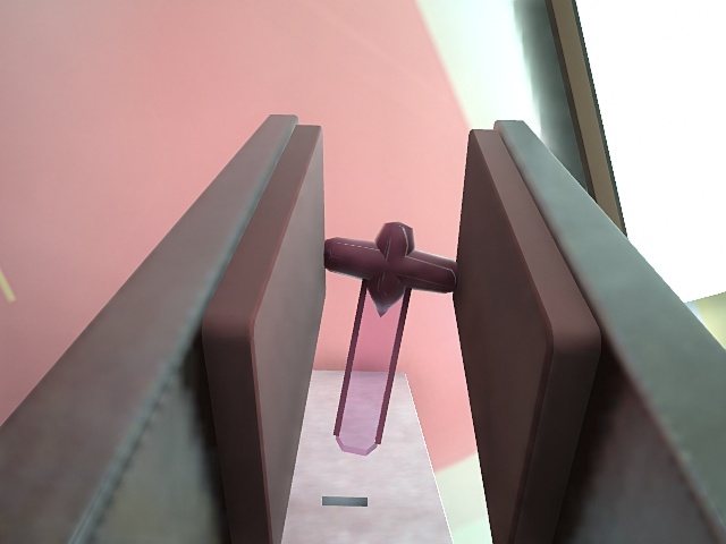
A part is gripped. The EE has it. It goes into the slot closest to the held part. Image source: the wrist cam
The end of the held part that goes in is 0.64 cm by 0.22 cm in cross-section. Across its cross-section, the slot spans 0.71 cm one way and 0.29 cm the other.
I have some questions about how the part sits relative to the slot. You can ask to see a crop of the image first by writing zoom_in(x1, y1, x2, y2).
zoom_in(160, 154, 550, 544)
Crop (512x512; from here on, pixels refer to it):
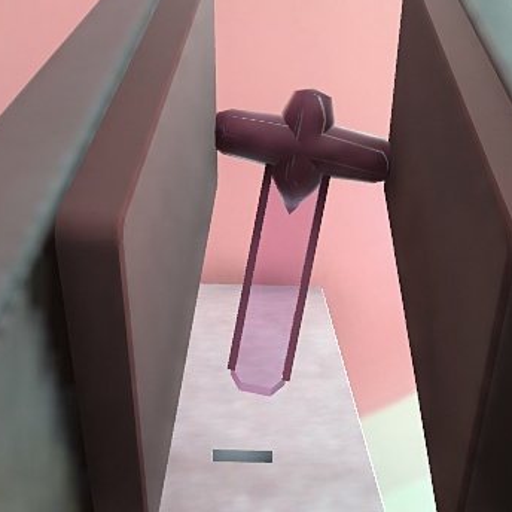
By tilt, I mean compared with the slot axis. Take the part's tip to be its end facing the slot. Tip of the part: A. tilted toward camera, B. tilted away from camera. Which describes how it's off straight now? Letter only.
B
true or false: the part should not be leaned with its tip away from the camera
true
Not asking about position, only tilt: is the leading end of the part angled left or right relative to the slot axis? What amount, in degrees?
9 deg left
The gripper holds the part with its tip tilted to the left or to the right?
The tip is tilted to the left.
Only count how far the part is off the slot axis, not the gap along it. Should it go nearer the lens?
No
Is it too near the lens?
Yes
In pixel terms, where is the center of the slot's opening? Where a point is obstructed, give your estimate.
(242, 456)
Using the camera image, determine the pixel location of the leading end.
(255, 389)
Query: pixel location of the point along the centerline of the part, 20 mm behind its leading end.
(292, 200)
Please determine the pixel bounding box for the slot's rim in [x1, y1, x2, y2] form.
[210, 449, 272, 462]
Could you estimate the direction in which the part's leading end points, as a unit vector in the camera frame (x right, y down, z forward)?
[-0.18, 0.97, 0.14]
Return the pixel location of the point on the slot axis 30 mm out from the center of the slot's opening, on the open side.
(248, 201)
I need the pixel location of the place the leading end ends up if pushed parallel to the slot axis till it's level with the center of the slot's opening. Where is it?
(252, 502)
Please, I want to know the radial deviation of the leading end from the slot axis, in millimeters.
10.1
